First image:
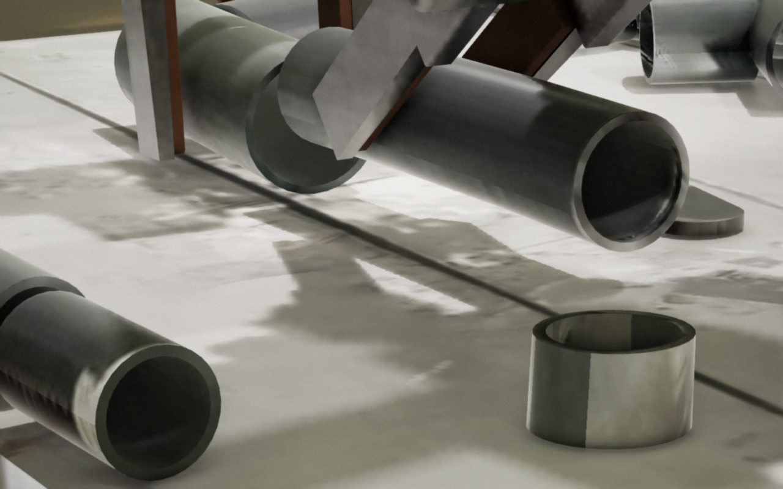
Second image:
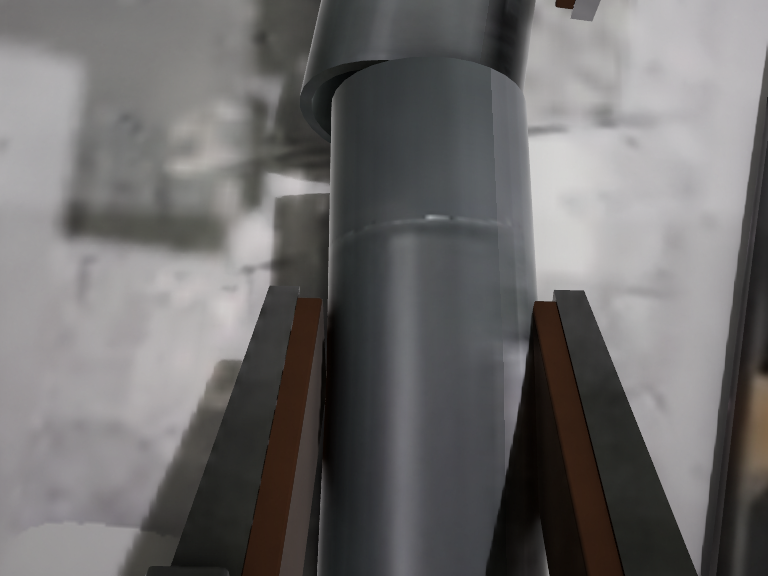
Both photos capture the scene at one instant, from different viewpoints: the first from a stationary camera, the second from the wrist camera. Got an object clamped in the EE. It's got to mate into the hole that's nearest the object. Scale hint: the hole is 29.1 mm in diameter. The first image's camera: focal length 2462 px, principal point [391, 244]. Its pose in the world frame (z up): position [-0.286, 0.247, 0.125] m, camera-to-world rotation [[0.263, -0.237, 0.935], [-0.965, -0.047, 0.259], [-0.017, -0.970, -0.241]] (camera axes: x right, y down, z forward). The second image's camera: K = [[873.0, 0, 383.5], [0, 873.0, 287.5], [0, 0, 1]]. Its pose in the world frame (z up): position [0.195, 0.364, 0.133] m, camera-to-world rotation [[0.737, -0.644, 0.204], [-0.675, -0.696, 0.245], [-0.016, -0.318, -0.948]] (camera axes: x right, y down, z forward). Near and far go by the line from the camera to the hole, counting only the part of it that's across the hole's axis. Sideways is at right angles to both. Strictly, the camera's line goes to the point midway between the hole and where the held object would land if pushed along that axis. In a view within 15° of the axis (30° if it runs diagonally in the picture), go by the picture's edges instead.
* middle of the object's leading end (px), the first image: [329, 85]
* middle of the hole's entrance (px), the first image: [312, 123]
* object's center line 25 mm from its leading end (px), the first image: [385, 103]
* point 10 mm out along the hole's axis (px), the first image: [328, 131]
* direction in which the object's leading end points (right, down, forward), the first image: [-0.51, -0.21, 0.83]
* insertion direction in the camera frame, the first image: [-0.39, -0.23, 0.89]
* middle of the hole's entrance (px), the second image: [408, 120]
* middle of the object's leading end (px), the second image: [428, 110]
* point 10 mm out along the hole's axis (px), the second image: [397, 180]
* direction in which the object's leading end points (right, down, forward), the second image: [0.03, -0.95, 0.31]
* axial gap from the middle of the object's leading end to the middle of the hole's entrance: 2.8 mm
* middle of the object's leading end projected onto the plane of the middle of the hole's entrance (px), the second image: [431, 92]
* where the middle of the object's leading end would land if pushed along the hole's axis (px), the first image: [325, 83]
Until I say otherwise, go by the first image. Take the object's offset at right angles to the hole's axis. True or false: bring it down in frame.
True
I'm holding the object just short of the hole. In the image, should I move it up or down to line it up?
down
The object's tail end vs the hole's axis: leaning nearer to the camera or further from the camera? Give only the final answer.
further
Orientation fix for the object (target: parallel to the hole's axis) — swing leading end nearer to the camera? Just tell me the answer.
no
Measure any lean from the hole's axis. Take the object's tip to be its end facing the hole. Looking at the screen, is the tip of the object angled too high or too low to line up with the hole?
Too low
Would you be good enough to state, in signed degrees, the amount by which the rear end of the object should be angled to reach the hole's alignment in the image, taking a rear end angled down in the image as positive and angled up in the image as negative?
+4.2°
